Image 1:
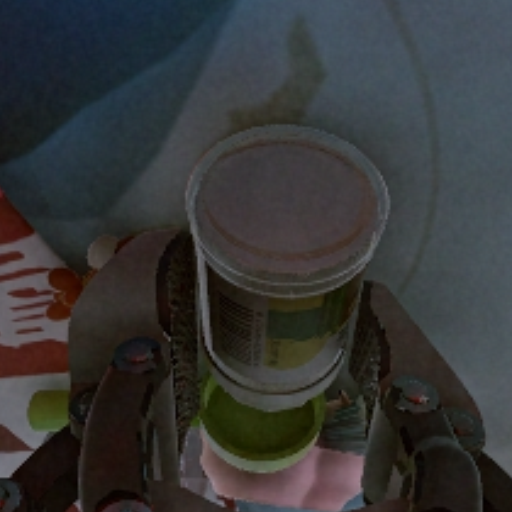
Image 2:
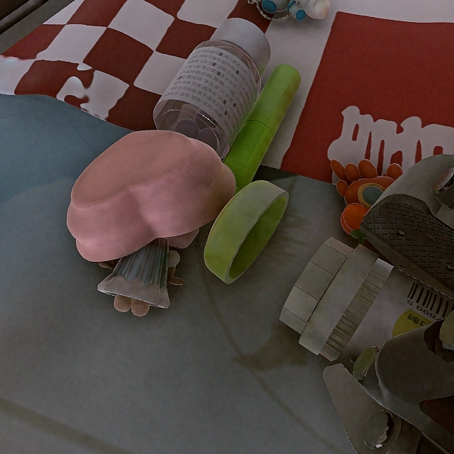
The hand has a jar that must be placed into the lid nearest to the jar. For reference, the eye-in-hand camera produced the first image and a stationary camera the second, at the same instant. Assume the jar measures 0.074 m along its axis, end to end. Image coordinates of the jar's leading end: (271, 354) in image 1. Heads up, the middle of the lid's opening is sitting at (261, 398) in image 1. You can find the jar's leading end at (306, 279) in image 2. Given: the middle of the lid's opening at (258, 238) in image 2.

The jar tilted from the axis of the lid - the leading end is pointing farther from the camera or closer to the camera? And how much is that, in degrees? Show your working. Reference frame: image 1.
If it were straight, the jar would be seen about 33° from end-on
It's seen about 27° from end-on
Its rear end leans 33 - 27 = 6° closer to the camera, so its leading end points farther from the camera
So: farther, 6°
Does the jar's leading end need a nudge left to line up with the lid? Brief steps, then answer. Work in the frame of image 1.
Leading end at (271, 354), lid at (261, 398)
Gap along the axis ≈ 23.9 mm
Pushed straight in, it lands at (267, 393)
Its miss has a component of 5.4 px right
Scale that way ≈ 2.97 px/mm
Offset = 5.4 / 2.97 = 1.8 mm
So: yes
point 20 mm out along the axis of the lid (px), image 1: (264, 366)
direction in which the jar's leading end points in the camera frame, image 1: [-0.01, 0.61, 0.79]
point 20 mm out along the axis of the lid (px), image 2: (301, 267)
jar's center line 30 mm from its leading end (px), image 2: (381, 325)
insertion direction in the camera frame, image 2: [-0.79, -0.54, 0.29]
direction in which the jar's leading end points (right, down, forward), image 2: [-0.79, -0.49, 0.38]
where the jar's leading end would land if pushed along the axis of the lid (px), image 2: (255, 244)
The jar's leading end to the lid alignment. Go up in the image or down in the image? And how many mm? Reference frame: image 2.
up, 2.6 mm
